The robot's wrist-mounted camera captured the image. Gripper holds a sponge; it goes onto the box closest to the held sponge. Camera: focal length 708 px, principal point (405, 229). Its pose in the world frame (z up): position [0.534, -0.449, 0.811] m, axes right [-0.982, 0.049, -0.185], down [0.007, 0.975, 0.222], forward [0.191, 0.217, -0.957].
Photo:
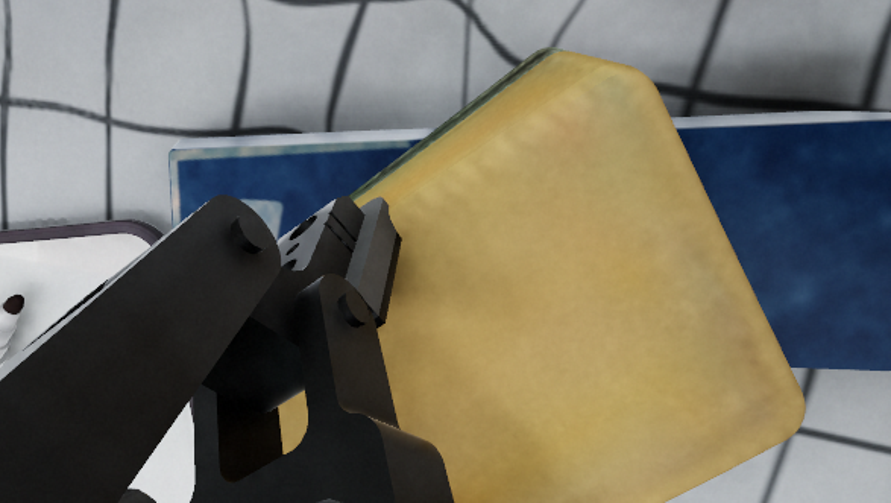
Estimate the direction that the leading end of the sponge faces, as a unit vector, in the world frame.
[-0.02, -0.10, -0.99]
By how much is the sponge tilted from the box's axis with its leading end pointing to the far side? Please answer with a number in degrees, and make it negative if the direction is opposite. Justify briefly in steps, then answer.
Leading end at (456, 310)
30 mm back along its center line: (435, 377)
If it were straight, that would be at (438, 362)
The difference has a component of 15.2 px to the far side
At about 4.81 px/mm, that's 15.2 / 4.81 = 3.2 mm
Its back end leans asin(3.2 / 30) = 6° that way, so its leading end points to the near side
Answer: -6
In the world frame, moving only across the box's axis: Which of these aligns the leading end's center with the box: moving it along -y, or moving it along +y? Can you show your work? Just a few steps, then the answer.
Move right ≈ 13.8 mm, along [-0.97, 0.23, 0.00]
Move to the far side ≈ -15.5 mm, along [0.23, 0.97, 0.00]
y: 13.8 × 0.23 + -15.5 × 0.97 = -11.9 mm
Answer: -y
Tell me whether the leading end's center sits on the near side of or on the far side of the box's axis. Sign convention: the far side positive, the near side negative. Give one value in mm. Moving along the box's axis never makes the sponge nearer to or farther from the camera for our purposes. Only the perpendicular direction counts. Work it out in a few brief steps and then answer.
Leading end at (456, 310), box at (530, 250)
Gap along the axis ≈ 8.8 mm
Pushed straight on, it lands at (460, 298)
Its miss has a component of 62.3 px to the far side
Scale that way ≈ 4.01 px/mm
Offset = 62.3 / 4.01 = 15.5 mm
Answer: 15.5
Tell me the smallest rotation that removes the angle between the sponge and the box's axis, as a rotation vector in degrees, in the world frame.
[6, -1, 0]
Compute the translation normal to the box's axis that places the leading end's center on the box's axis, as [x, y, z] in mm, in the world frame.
[-16.9, -12.0, 0.0]
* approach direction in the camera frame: [0.18, -0.22, 0.96]
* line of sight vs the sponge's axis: 26 deg
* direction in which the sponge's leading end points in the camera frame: [0.20, -0.32, 0.93]
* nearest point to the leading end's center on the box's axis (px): (530, 260)
